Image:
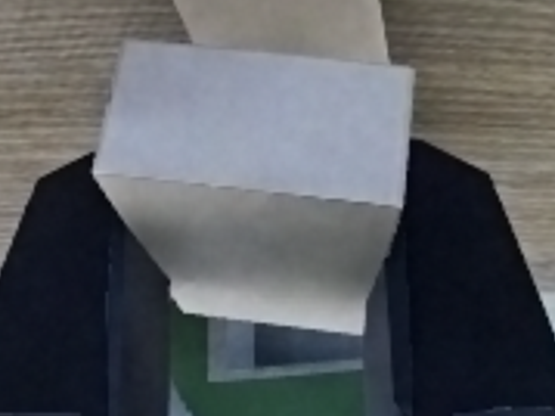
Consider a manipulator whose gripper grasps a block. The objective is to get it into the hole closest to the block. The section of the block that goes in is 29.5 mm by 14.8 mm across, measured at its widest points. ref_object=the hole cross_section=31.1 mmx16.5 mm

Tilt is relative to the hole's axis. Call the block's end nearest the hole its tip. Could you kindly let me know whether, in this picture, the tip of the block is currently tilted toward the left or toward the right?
The tip is tilted toward the left.

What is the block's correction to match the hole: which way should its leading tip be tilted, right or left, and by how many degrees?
Right, 11 degrees

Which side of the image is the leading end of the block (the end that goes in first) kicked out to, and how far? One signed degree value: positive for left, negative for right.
11°

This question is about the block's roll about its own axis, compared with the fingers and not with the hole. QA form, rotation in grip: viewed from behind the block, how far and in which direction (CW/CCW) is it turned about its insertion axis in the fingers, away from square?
9° CW

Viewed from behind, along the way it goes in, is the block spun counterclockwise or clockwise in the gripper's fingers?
clockwise

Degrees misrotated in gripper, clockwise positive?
+9°

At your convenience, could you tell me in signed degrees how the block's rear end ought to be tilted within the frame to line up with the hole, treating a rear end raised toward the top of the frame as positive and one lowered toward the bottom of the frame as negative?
+7°

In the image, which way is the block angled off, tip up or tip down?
Tip up

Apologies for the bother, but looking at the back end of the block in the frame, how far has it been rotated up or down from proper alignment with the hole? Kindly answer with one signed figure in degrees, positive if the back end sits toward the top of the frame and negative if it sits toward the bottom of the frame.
-7°

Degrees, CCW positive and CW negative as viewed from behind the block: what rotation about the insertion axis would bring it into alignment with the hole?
10°
